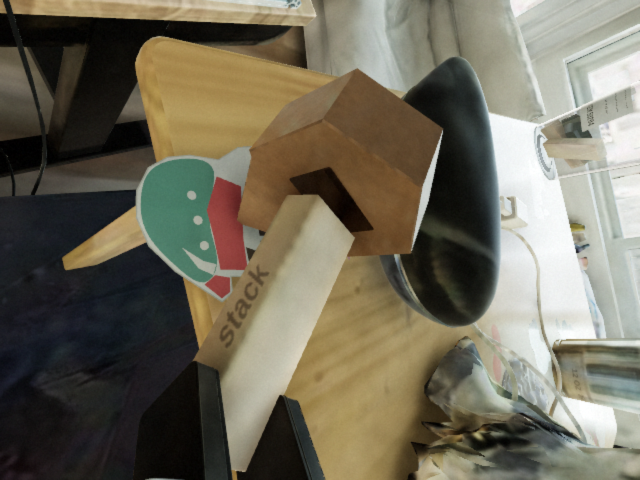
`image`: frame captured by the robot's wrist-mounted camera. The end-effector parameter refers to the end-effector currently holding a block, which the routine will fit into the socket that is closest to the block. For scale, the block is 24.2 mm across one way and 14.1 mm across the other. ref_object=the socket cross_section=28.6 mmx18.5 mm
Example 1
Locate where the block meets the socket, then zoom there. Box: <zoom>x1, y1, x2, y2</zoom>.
<zoom>170, 100, 520, 450</zoom>
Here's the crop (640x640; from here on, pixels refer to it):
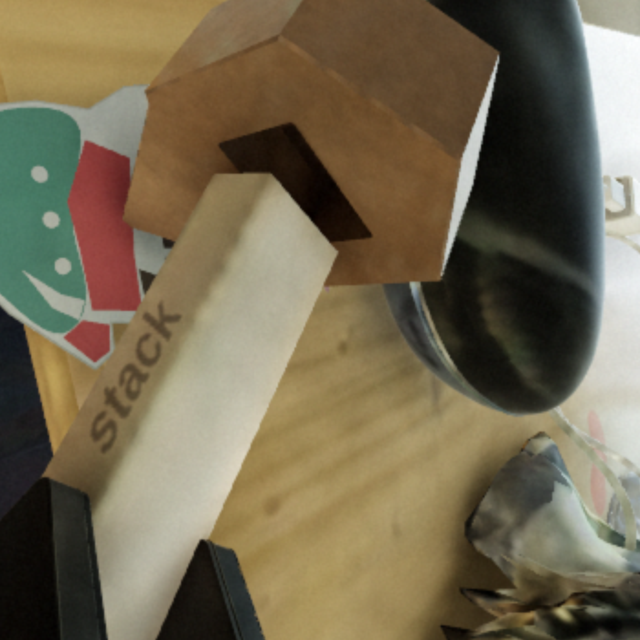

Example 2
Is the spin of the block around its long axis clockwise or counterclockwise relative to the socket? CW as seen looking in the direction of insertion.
Clockwise

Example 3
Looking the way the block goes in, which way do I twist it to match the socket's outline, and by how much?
Counterclockwise, 6°

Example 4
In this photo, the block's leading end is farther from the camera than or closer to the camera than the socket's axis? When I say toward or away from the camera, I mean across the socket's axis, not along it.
Farther

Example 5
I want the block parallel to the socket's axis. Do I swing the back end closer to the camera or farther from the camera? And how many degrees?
Closer, 10°

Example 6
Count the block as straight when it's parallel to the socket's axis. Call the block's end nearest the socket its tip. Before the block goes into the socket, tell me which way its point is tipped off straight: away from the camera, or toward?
Toward

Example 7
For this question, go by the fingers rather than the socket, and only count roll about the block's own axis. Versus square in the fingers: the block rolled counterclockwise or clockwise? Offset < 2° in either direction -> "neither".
Clockwise

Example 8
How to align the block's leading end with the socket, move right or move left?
Right
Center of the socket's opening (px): [296, 191]
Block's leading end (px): [278, 213]
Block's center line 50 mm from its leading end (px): [145, 475]
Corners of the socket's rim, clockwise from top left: [216, 143], [292, 121], [374, 237], [299, 245]
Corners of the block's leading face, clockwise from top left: [213, 172], [271, 171], [339, 252], [283, 246]
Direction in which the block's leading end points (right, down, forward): [0.42, -0.84, 0.36]
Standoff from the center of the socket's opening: 4.9 mm
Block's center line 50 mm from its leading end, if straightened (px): [139, 467]
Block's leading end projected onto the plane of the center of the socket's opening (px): [288, 194]
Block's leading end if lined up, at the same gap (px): [285, 210]
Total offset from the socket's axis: 2.1 mm
